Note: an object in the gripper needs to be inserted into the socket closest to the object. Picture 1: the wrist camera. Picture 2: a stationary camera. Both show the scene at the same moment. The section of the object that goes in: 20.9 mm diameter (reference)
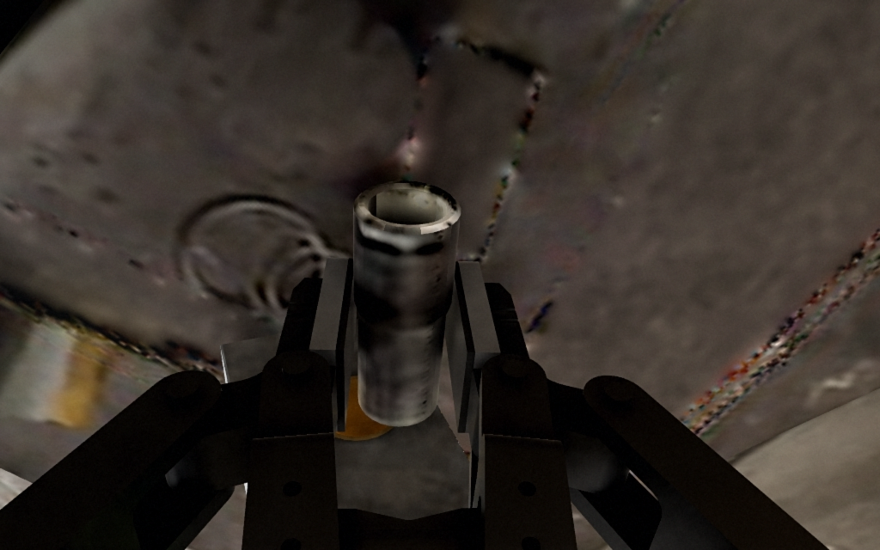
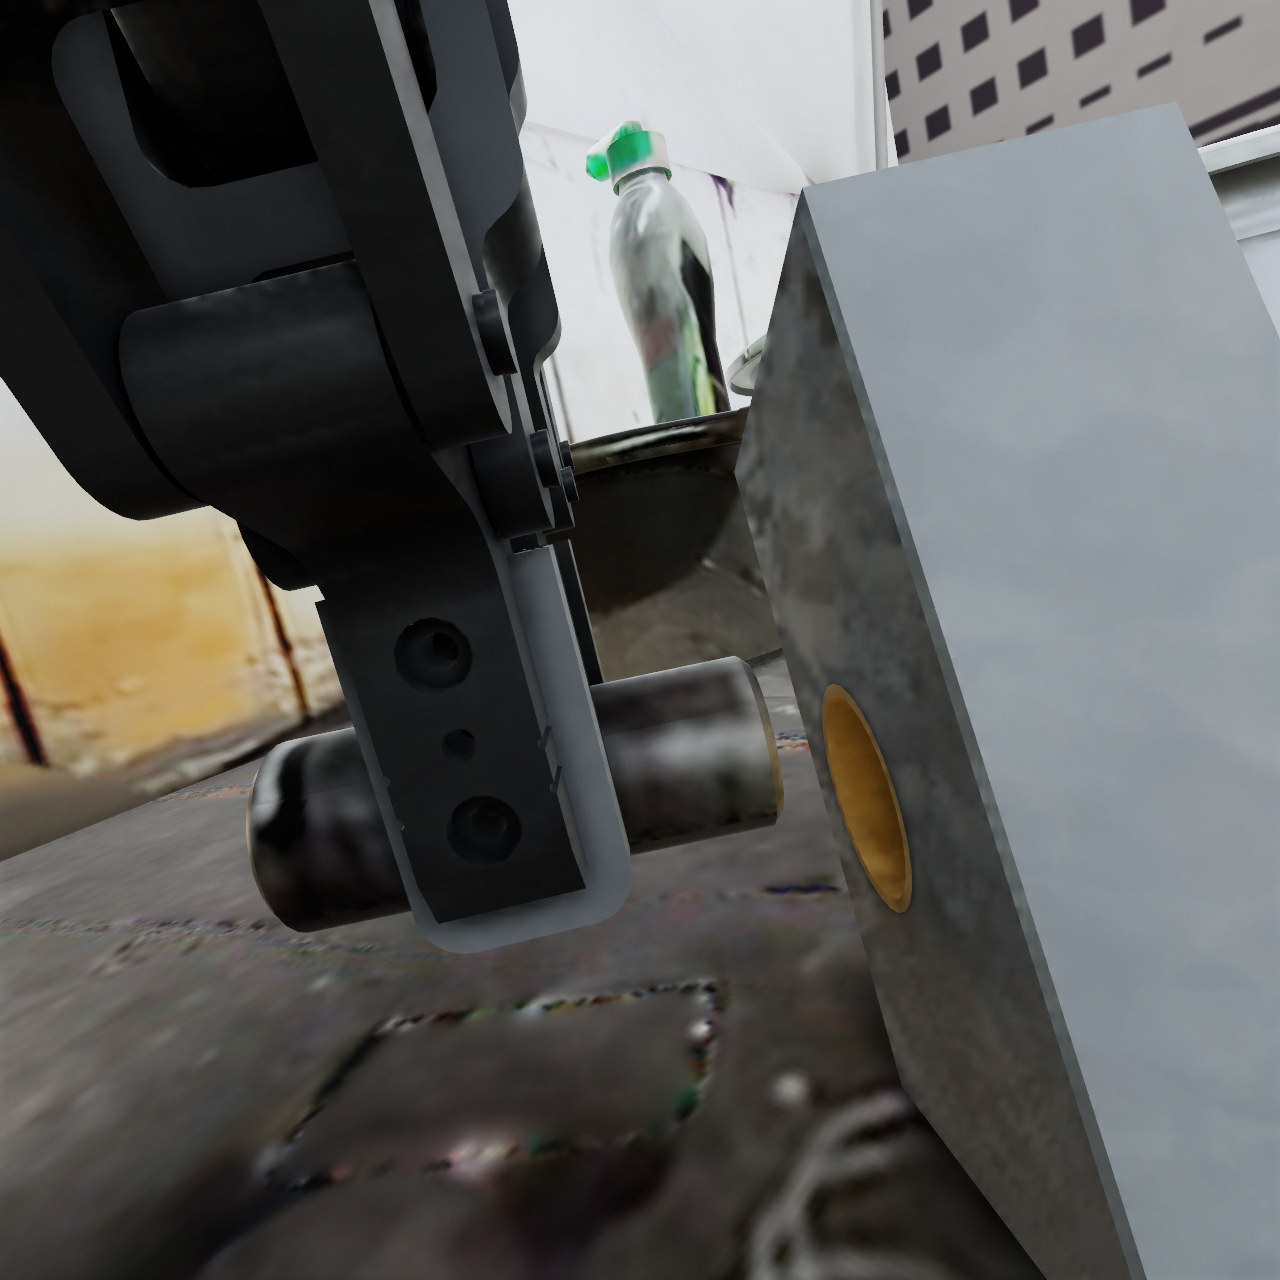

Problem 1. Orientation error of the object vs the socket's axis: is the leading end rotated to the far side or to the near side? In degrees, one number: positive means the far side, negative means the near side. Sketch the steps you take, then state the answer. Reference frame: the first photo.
If it were straight, the object would be seen about 46° from end-on
It's seen about 45° from end-on
Its back end leans 46 - 45 = 1° to the near side, so its leading end points to the far side
Answer: 1
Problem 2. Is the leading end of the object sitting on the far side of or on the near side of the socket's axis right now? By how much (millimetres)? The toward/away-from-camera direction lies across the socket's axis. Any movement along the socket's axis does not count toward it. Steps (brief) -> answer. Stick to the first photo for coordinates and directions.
The first photo: leading end at (398, 399), socket at (357, 406)
The second photo: leading end at (762, 737), socket at (861, 794)
Let g be the gap along the axis, d the offset away from the first photo's camera, and s the offset to the right in the first photo
s ≈ 10.7 mm
In the first photo it looks 1.4 mm out along the axis: 0.71 g + 0.7 d - 0.03 s = 1.4
In the second photo it looks -9.3 mm across the axis (down is positive): 0.91 d - 0.41 s = -9.3
Solving: g = 7.7 mm, d = -5.4 mm
Answer: 5.4 mm to the near side
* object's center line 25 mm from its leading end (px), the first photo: (401, 325)
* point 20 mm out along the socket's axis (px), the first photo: (357, 350)
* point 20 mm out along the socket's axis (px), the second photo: (683, 836)
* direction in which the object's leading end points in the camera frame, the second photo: [0.98, -0.20, 0.01]
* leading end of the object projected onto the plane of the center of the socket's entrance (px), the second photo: (823, 722)
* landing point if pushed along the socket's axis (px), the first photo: (397, 420)
